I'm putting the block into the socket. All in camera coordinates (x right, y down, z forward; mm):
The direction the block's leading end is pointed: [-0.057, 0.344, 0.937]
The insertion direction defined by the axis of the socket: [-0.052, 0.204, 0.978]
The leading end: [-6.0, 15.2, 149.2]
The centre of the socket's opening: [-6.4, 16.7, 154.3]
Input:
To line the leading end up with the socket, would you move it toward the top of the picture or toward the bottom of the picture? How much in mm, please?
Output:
Down, 0.4 mm
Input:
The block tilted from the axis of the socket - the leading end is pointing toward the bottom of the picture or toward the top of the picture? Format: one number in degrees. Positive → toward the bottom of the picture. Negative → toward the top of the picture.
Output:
+8
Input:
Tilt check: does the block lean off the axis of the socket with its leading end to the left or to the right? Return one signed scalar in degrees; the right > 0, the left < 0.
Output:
0
